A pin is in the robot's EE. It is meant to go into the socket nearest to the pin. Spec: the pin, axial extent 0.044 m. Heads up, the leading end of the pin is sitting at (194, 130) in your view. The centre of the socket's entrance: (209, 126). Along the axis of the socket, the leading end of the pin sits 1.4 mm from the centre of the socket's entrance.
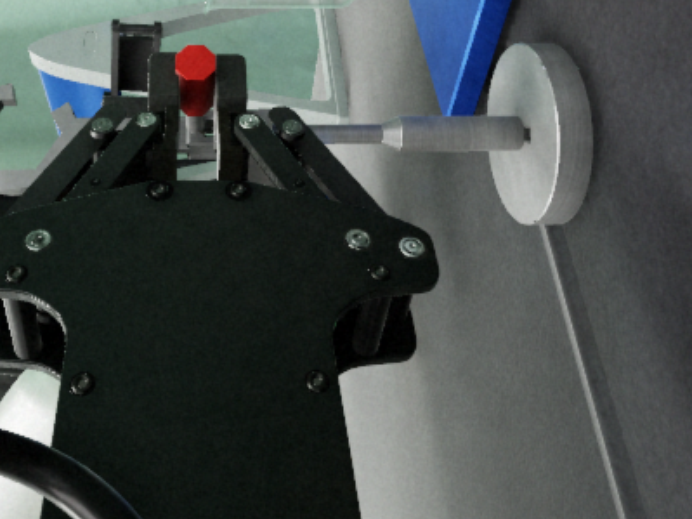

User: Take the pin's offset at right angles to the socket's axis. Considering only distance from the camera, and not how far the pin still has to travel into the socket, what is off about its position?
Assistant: It is too close to the camera
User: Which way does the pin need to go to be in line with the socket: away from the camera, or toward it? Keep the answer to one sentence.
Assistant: It needs to go away from the camera.
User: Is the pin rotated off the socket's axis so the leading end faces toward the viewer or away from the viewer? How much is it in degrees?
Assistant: 0 degrees
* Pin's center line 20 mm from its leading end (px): (195, 102)
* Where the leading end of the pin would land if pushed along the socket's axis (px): (194, 132)
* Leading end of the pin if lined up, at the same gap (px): (209, 124)
